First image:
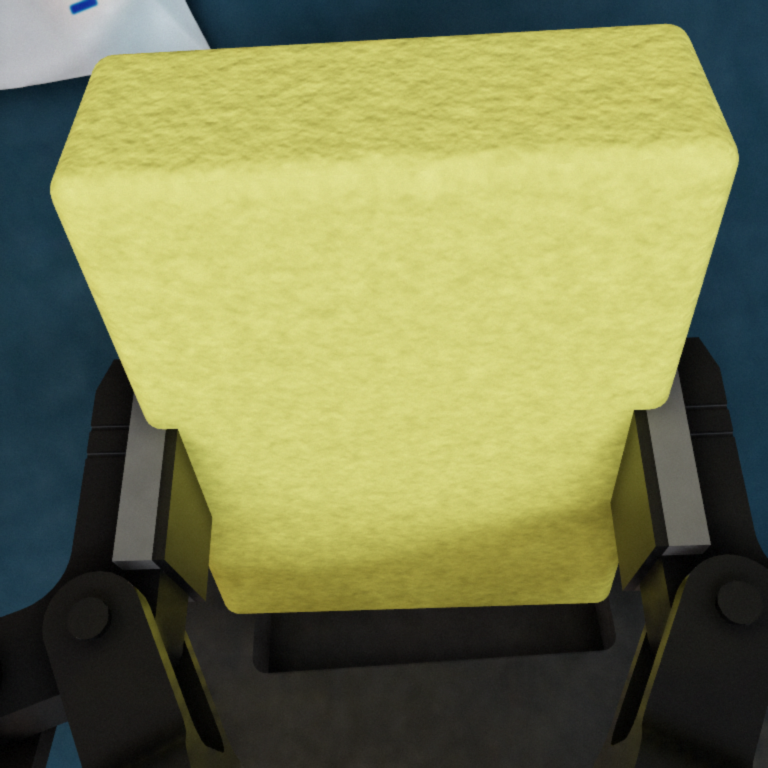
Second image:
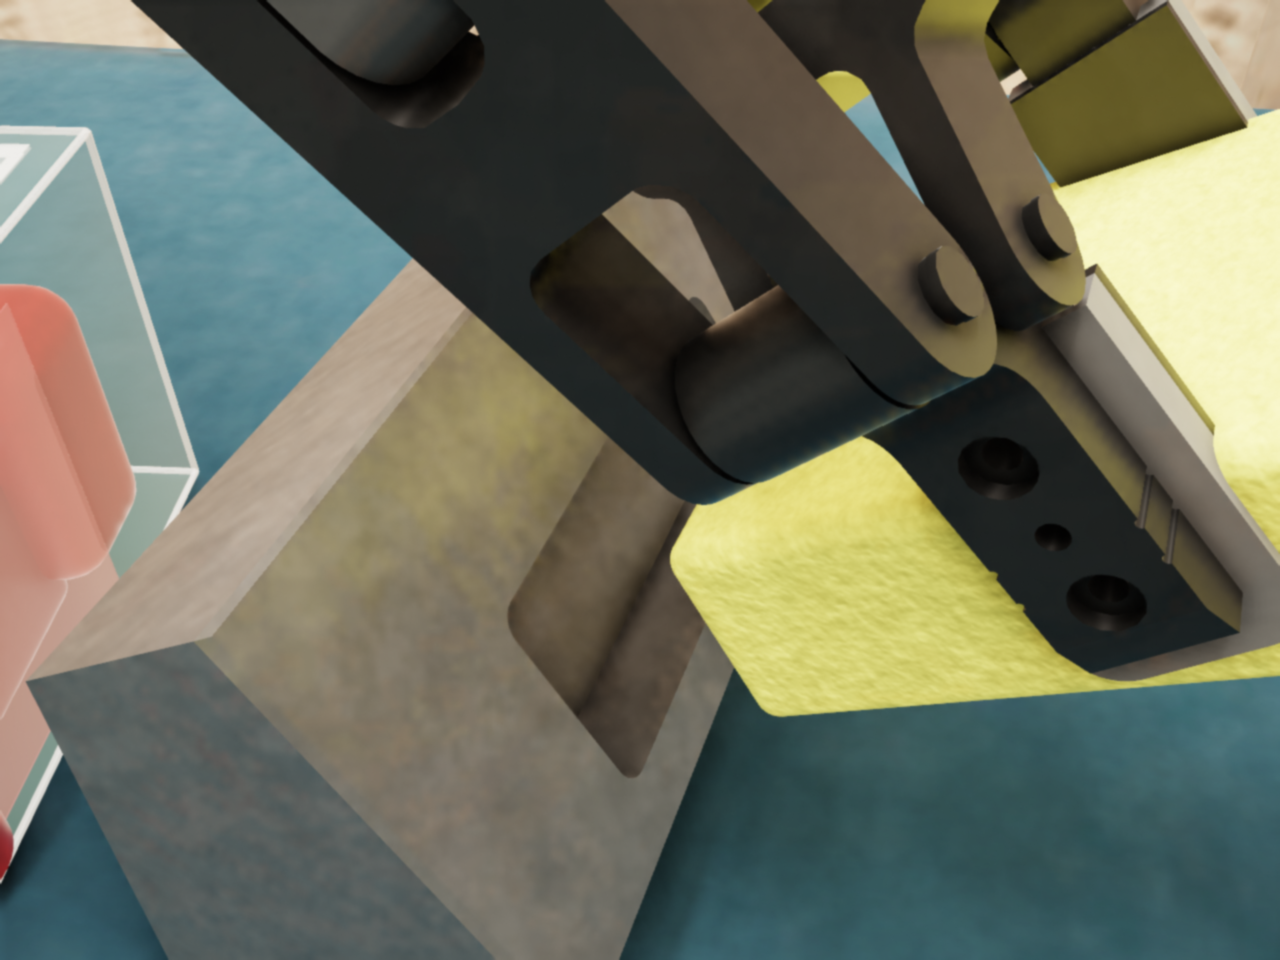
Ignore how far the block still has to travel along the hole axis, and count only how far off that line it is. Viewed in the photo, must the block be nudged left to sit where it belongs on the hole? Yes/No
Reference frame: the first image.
No
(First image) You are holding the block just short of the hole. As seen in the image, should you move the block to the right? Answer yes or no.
Yes
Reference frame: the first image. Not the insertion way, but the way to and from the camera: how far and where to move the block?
2 mm farther from the camera
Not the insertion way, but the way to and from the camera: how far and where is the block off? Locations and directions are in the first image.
2 mm too close to the camera
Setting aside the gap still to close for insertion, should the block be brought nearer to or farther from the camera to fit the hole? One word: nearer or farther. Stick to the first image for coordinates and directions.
farther
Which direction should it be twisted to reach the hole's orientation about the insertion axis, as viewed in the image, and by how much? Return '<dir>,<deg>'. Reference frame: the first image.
counterclockwise,2
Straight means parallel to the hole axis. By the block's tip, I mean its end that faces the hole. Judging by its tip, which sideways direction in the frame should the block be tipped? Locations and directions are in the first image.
Right
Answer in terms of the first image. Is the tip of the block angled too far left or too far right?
Too far left
